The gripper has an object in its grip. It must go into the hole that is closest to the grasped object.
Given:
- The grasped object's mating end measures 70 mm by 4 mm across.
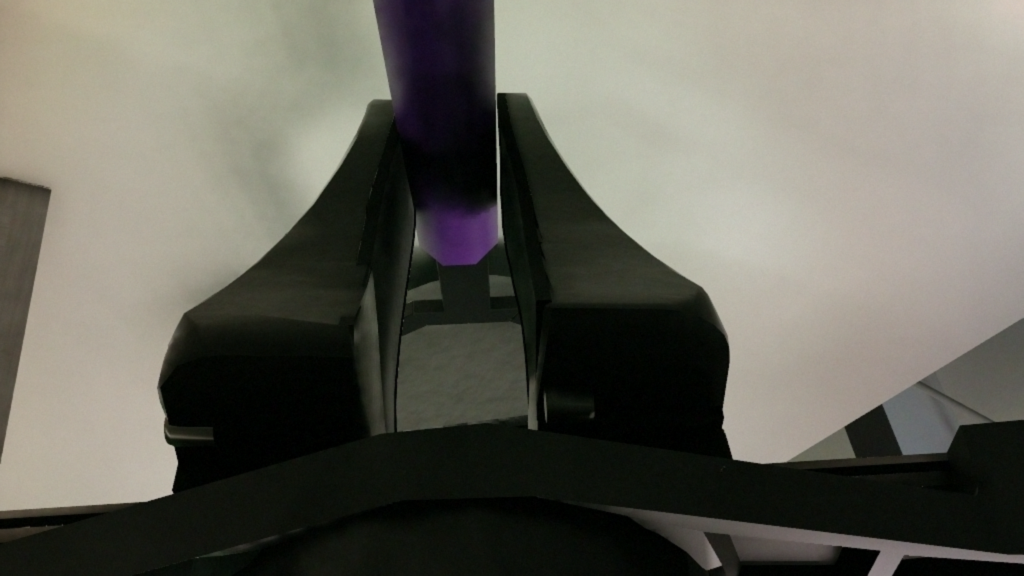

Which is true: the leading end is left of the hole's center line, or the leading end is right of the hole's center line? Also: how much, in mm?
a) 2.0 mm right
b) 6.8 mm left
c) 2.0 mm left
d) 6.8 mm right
c
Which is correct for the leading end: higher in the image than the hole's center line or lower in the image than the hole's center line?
higher
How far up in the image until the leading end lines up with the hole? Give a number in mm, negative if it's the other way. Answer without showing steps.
-12.8
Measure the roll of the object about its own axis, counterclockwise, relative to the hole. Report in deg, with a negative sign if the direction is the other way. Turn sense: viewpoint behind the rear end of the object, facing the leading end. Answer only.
-5
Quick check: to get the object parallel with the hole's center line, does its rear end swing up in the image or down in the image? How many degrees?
down, 1°
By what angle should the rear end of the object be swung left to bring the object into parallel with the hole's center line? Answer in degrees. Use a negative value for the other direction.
-1
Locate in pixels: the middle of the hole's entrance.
[481, 431]
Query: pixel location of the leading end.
[475, 390]
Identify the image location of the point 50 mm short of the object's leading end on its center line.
[470, 337]
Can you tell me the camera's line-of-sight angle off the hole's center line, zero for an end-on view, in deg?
13°
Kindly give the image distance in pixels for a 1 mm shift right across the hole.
3.0
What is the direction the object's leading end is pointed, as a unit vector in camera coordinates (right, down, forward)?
[-0.01, 0.39, 0.92]
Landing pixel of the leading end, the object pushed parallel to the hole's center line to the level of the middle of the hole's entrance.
[475, 394]
